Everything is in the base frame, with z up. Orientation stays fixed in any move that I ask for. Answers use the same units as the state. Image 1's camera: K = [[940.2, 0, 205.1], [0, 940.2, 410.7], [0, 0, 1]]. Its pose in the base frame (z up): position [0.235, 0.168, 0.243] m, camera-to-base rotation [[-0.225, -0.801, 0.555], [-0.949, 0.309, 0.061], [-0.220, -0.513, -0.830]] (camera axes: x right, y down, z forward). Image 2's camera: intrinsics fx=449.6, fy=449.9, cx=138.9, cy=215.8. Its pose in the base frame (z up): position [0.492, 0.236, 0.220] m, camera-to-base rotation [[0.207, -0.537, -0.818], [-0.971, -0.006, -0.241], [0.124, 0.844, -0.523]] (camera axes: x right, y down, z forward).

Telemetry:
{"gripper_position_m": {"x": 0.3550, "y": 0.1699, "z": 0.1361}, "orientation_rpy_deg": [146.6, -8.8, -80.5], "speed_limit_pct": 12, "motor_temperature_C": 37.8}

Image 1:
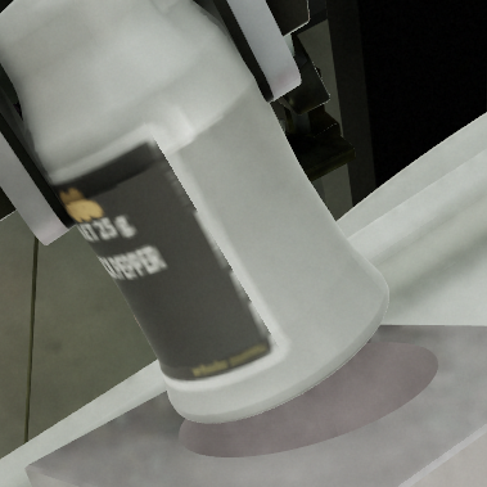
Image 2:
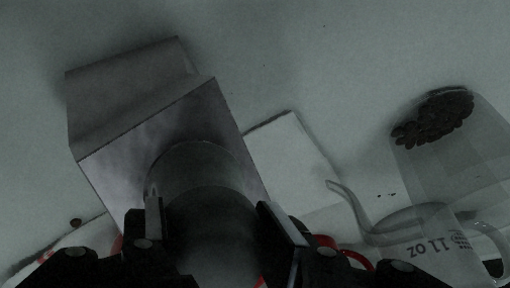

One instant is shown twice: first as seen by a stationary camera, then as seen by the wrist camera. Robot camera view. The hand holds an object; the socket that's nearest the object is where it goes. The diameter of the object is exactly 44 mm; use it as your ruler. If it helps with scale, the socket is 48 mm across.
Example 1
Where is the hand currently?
{"x": 0.3550, "y": 0.1699, "z": 0.1361}

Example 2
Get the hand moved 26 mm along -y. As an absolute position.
{"x": 0.3550, "y": 0.1439, "z": 0.1361}

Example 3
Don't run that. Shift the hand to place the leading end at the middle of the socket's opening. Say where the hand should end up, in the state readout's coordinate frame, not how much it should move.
{"x": 0.3464, "y": 0.1682, "z": 0.1313}
